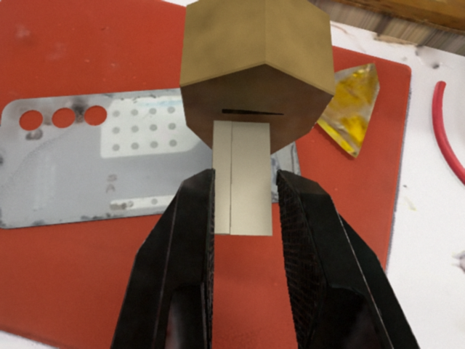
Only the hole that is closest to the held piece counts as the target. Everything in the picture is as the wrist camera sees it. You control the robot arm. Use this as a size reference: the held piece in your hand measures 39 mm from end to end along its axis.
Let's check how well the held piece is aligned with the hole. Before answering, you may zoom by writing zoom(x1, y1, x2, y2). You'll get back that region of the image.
zoom(120, 70, 310, 260)
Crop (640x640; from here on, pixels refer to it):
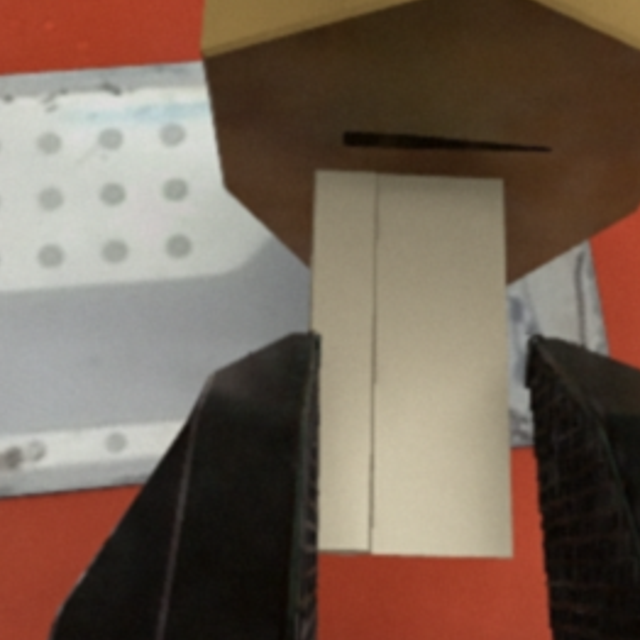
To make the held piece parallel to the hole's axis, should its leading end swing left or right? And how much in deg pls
right, 1°
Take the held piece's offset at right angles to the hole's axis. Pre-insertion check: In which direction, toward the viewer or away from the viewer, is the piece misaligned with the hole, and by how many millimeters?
Away from the viewer, 3.2 mm
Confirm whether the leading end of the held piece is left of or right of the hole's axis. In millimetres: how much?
left, 3.9 mm
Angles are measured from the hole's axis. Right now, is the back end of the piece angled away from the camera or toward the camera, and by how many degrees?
Toward the camera, 2 degrees
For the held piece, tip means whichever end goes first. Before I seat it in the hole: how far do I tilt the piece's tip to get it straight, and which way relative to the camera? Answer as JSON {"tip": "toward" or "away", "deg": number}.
{"tip": "toward", "deg": 2}
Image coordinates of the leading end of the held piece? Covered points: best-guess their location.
(409, 175)
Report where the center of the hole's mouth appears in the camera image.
(447, 144)
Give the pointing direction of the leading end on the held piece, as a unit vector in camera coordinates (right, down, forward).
[0.02, -0.94, 0.33]
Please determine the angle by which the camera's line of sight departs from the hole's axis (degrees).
62°
